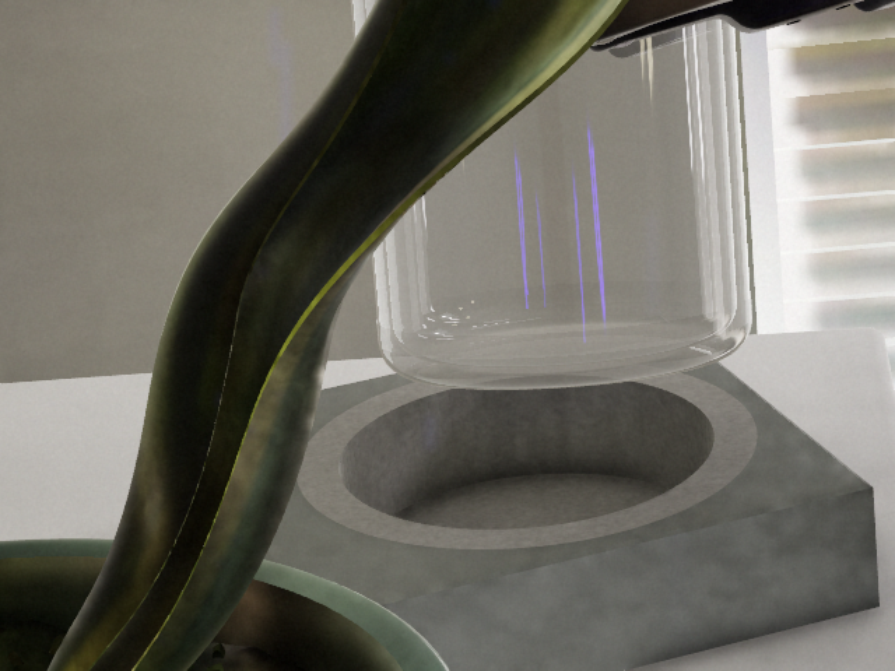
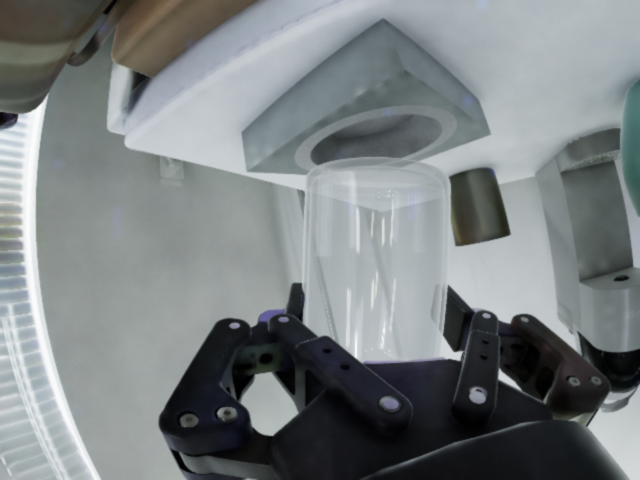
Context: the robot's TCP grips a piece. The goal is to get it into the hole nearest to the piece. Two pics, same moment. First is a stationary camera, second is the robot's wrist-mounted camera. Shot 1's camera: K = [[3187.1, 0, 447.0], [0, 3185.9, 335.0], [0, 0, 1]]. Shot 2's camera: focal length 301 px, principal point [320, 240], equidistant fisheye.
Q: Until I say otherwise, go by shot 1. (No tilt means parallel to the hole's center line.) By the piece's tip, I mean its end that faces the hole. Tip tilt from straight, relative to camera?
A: 14° toward the camera.
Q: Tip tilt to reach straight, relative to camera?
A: 14° away from the camera.
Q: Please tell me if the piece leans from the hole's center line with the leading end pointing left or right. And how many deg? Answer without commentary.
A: 1 degree left
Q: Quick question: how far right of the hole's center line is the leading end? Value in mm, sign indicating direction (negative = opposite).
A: 10
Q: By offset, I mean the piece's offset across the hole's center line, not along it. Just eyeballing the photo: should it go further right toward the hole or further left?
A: It should go further left.
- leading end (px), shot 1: [567, 363]
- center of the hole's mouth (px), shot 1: [525, 448]
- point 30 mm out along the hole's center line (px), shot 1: [512, 310]
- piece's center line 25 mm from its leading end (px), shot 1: [558, 239]
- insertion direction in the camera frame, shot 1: [0.10, 0.93, 0.36]
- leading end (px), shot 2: [377, 171]
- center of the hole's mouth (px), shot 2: [377, 145]
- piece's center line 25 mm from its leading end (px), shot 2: [377, 220]
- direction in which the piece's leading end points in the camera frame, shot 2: [0.03, -1.00, -0.03]
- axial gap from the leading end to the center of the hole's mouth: 17 mm
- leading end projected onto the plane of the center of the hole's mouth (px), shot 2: [370, 141]
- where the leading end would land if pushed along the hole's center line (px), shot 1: [574, 442]
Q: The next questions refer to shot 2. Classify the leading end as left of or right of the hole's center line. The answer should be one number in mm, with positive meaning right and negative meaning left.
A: -3
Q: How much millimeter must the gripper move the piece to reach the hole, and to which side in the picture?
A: 3 mm to the right
